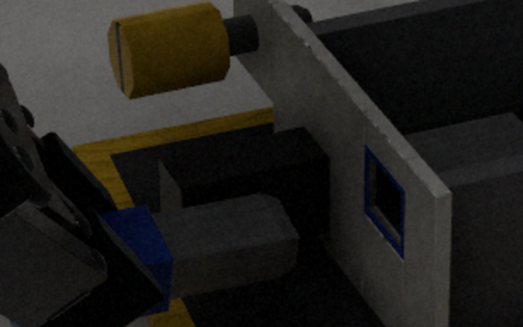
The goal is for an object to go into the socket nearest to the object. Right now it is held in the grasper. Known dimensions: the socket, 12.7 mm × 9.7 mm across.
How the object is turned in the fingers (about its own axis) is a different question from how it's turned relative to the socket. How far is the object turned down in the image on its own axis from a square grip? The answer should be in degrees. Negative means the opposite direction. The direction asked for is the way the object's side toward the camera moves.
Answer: 2
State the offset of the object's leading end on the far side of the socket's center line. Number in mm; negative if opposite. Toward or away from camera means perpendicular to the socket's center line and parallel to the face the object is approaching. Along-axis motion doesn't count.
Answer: 1.1
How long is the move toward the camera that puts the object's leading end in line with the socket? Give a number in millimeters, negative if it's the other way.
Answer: 1.1
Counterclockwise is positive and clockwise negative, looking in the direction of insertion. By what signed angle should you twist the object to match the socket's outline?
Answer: +12°
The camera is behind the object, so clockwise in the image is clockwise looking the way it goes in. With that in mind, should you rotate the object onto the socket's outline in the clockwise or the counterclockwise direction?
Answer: Rotate it in the counterclockwise direction.
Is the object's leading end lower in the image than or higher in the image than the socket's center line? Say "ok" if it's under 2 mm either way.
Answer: ok
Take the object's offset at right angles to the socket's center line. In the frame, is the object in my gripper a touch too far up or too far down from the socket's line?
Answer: down
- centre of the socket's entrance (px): (383, 201)
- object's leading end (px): (286, 231)
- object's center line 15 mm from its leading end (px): (203, 248)
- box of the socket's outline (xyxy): [367, 155, 399, 247]
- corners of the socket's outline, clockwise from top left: (367, 155), (399, 194), (399, 247), (367, 208)
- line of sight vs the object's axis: 71 degrees
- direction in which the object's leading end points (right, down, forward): [0.93, -0.18, 0.31]
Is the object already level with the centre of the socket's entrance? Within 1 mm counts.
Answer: no
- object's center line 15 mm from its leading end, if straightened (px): (203, 250)
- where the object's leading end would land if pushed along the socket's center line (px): (382, 210)
